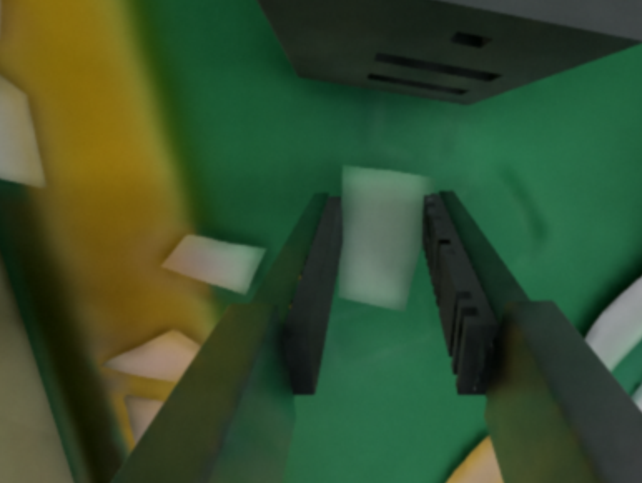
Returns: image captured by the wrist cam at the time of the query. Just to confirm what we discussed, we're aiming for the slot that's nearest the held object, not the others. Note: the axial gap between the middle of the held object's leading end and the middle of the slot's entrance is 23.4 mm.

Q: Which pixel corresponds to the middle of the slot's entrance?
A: (437, 68)

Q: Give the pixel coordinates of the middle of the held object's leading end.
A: (389, 170)

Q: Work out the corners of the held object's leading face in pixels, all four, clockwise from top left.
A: (342, 163), (436, 177), (436, 177), (344, 164)

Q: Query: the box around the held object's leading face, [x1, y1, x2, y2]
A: [342, 163, 436, 177]

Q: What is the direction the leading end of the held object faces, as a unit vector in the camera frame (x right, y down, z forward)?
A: [0.14, -0.96, -0.25]

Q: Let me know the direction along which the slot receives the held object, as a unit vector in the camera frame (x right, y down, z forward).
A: [0.14, -0.94, -0.32]

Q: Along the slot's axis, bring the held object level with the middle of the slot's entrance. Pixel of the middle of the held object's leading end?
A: (405, 63)

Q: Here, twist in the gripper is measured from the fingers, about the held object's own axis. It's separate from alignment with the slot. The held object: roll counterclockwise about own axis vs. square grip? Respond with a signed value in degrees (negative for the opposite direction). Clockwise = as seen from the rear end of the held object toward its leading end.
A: 5

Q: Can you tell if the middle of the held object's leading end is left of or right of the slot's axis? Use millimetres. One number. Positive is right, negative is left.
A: -7

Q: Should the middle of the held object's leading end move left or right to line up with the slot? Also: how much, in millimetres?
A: Right, 7 mm

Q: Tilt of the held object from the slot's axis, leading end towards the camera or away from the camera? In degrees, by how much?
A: Away, 4 degrees

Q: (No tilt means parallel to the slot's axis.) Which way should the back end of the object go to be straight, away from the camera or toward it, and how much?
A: Away from the camera, 4 degrees.

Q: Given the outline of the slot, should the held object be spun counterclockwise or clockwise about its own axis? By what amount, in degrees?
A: Clockwise, 11 degrees
